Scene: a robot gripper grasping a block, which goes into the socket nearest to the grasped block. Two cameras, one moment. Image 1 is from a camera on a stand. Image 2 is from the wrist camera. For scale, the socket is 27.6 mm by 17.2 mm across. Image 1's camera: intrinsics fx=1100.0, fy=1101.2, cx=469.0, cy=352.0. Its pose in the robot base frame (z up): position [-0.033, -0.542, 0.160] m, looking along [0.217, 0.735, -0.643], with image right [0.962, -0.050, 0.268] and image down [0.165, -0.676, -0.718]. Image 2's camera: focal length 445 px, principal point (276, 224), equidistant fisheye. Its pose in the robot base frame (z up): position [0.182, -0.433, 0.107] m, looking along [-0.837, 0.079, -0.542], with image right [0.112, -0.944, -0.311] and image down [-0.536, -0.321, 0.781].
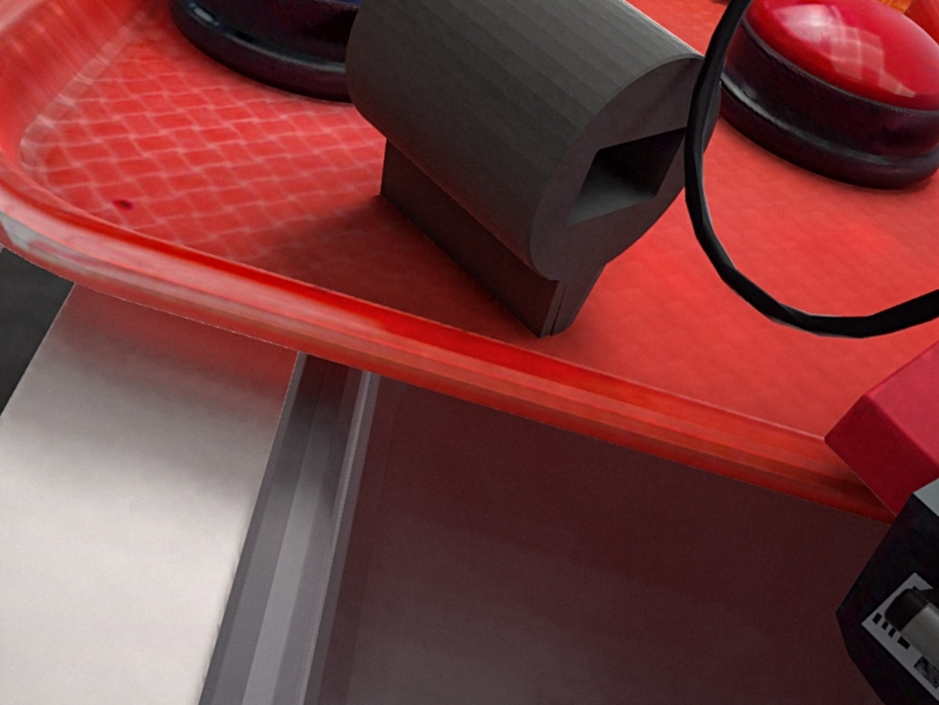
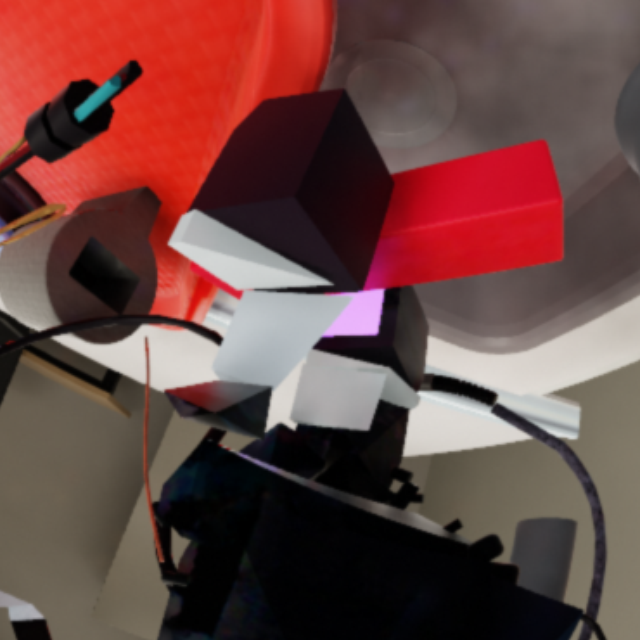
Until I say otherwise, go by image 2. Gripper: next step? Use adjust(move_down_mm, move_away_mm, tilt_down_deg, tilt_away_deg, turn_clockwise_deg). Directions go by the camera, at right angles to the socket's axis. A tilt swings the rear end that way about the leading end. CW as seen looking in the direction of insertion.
adjust(3.1, 0.5, 6, -4, 11)
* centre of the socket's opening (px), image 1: (628, 175)
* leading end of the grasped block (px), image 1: (884, 385)
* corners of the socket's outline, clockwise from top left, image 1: (597, 149), (689, 125), (655, 198), (564, 226)
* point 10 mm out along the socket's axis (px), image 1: (666, 205)
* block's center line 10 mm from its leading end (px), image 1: (929, 429)
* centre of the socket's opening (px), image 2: (106, 276)
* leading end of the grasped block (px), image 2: (223, 264)
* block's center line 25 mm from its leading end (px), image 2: (303, 251)
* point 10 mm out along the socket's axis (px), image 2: (120, 276)
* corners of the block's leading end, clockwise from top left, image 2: (198, 219), (253, 260), (246, 305), (187, 270)
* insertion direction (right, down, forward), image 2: [-0.81, 0.08, 0.58]
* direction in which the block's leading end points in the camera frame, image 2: [-0.84, 0.18, 0.52]
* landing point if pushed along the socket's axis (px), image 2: (104, 268)
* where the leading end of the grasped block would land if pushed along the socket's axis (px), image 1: (630, 183)

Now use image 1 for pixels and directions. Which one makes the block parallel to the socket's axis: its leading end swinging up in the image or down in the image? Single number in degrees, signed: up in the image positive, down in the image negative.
-6

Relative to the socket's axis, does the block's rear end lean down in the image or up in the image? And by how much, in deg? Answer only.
6° down

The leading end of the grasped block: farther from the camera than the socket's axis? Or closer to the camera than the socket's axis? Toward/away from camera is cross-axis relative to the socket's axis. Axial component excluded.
farther

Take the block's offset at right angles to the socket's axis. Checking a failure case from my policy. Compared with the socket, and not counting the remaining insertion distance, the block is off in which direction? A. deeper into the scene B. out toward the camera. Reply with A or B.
A

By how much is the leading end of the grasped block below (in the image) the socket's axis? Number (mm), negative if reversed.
1

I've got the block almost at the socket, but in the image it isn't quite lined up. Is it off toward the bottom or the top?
bottom

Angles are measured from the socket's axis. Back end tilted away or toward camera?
away

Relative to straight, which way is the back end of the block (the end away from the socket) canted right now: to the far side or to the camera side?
Far side
